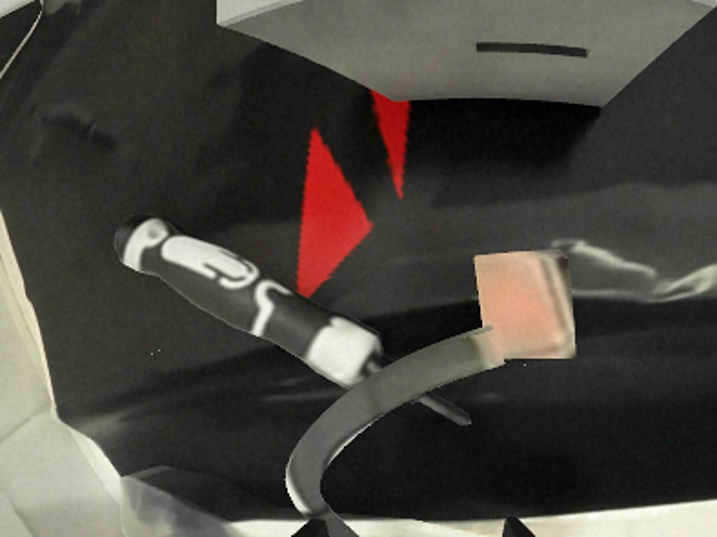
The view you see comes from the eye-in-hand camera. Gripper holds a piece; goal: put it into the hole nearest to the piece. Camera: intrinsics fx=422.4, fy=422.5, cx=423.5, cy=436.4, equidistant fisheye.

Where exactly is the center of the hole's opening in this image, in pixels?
(531, 48)
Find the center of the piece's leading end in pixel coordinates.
(528, 250)
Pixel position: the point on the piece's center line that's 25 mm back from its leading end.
(514, 382)
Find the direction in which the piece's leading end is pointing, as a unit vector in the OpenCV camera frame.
[-0.02, -0.75, -0.67]
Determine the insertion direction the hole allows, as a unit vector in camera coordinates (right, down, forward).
[-0.02, -0.83, -0.56]
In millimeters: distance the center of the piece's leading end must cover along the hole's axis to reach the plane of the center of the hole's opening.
34 mm
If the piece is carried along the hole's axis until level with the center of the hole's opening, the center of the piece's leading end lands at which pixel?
(531, 40)
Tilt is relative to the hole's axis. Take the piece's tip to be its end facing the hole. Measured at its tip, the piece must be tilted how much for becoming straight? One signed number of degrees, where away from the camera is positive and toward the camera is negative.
+7°
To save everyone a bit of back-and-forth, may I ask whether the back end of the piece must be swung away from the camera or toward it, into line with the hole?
Toward
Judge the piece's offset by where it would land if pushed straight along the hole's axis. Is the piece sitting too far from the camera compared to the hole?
No
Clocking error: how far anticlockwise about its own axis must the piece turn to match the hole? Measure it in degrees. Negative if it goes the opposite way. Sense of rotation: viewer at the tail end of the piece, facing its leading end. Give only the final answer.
12
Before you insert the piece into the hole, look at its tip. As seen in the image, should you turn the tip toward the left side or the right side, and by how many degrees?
The left side, 2 degrees
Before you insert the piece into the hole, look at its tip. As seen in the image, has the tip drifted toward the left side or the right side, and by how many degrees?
The right side, 2 degrees
